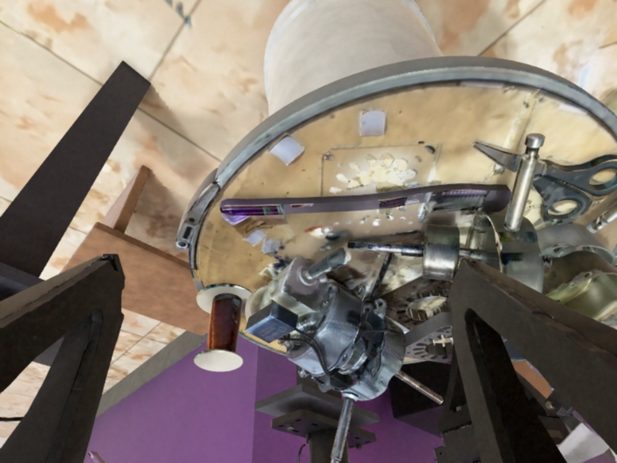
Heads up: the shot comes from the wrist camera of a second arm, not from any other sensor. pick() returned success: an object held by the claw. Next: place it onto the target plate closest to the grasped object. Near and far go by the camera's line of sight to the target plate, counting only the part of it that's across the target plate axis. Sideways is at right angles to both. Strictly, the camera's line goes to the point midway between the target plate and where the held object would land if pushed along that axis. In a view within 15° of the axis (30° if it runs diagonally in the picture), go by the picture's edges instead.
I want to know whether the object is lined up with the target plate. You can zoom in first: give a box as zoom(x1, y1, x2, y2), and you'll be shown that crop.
zoom(340, 210, 520, 390)
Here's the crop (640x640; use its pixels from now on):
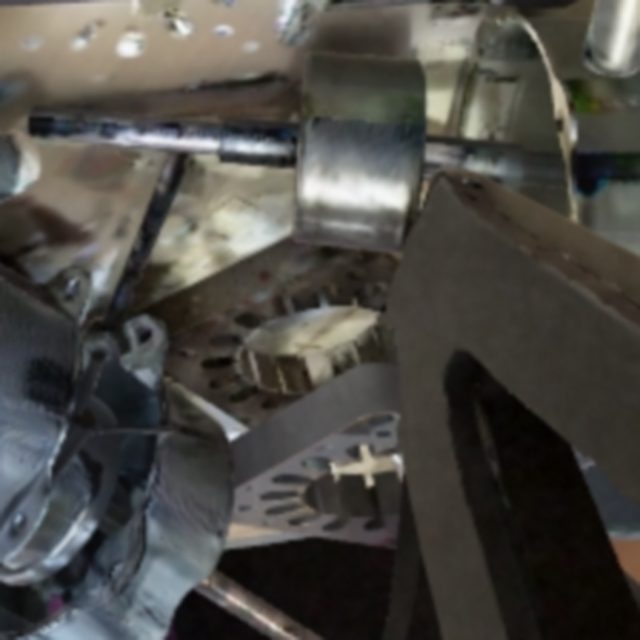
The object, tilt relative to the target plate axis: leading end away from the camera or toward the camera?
Toward
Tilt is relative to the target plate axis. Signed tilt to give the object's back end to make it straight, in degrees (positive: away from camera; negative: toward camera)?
-4.9°
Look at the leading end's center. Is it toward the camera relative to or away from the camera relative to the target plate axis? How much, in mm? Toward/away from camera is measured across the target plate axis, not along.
Toward, 2 mm
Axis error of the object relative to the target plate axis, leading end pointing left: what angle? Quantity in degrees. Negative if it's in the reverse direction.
-3.6
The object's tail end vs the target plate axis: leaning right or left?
Left
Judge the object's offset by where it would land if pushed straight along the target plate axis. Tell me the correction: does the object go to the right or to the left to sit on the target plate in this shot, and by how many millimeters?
To the left, 8 millimeters
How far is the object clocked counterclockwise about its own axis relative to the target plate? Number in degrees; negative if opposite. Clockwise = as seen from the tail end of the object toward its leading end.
22.9
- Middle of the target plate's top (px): (317, 350)
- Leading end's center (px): (378, 442)
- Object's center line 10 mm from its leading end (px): (388, 479)
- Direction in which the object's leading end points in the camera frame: [-0.02, -0.79, 0.62]
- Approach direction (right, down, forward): [-0.04, -0.72, 0.69]
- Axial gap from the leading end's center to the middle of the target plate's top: 31 mm
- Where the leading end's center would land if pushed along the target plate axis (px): (344, 340)
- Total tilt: 6.1°
